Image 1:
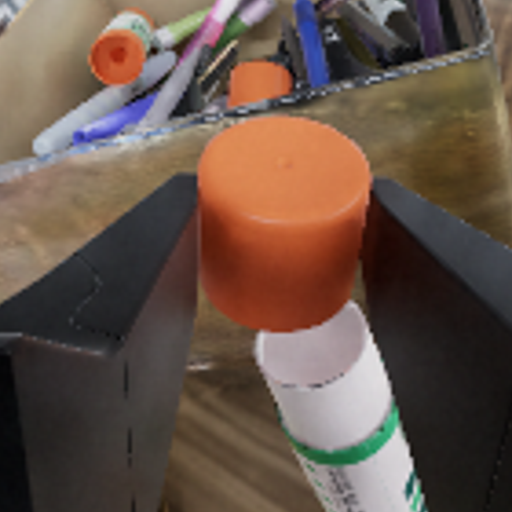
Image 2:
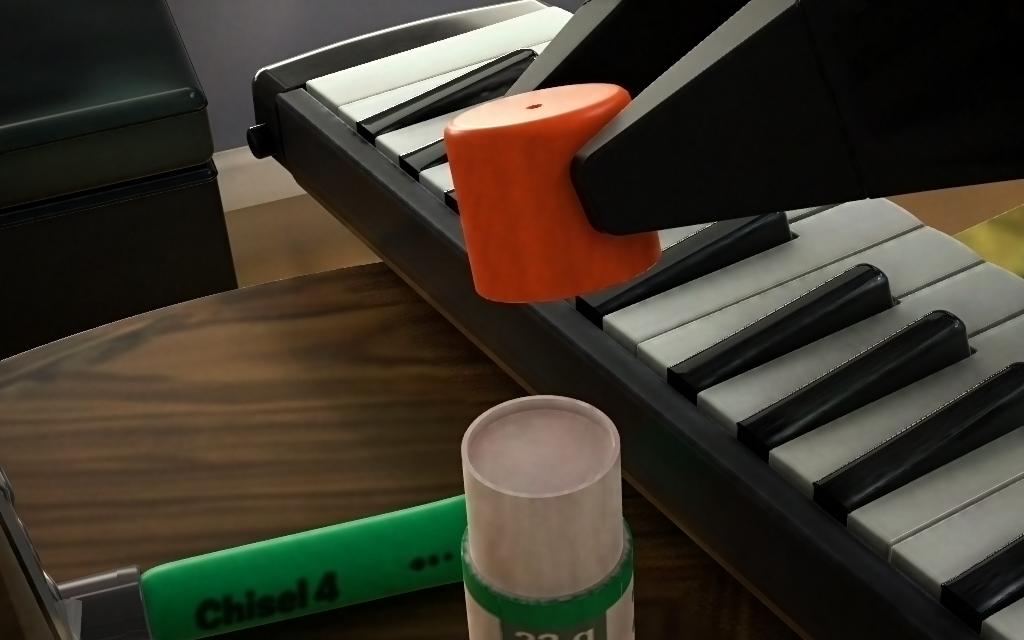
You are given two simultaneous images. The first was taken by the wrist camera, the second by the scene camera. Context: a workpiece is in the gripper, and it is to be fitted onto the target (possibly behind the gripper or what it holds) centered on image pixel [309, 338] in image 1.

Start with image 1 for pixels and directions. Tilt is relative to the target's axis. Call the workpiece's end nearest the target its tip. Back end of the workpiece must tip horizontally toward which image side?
Left
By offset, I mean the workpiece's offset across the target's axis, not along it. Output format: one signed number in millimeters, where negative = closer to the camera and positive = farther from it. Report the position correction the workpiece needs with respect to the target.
6.8
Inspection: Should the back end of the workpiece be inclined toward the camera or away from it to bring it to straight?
The back end should be inclined 8° away from the camera.
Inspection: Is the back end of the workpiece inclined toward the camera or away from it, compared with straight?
The back end is inclined 8° toward the camera.
